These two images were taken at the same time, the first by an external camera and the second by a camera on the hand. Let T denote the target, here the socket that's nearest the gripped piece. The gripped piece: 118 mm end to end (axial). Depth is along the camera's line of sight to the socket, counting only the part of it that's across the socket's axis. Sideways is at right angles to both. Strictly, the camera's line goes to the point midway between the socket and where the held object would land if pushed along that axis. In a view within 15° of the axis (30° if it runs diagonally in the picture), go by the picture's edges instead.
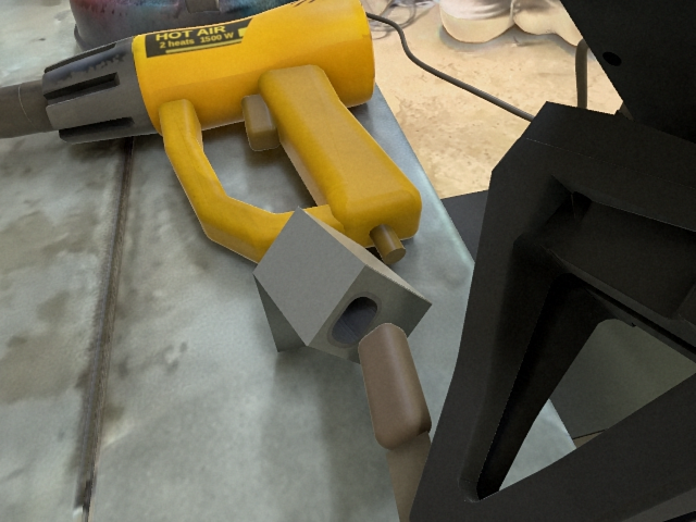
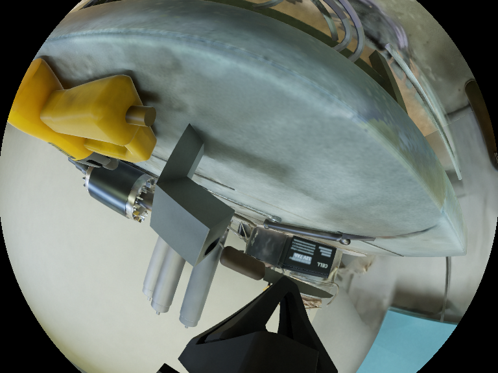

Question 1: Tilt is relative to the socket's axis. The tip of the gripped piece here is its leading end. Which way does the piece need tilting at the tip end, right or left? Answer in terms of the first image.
Left

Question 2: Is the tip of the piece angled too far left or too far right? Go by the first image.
Too far right
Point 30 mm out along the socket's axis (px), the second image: [249, 272]
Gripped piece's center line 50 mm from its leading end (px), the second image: [281, 280]
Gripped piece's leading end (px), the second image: [221, 253]

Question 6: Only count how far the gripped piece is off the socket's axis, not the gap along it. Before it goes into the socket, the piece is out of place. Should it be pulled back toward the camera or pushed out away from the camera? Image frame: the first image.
Pulled back

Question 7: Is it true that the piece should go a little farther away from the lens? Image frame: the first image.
No
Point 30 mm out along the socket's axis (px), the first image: [417, 386]
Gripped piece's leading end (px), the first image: [379, 333]
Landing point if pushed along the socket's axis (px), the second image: [211, 245]
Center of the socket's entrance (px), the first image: [355, 320]

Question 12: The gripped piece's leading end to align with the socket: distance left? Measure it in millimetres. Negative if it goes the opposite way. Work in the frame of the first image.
2.6

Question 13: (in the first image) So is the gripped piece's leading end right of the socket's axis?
Yes
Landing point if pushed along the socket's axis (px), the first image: [364, 317]
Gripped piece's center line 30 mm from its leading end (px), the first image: [403, 431]
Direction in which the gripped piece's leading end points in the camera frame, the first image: [-0.14, -0.65, 0.75]
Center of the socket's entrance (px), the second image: [212, 246]

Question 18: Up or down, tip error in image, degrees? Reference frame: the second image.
Down 9°
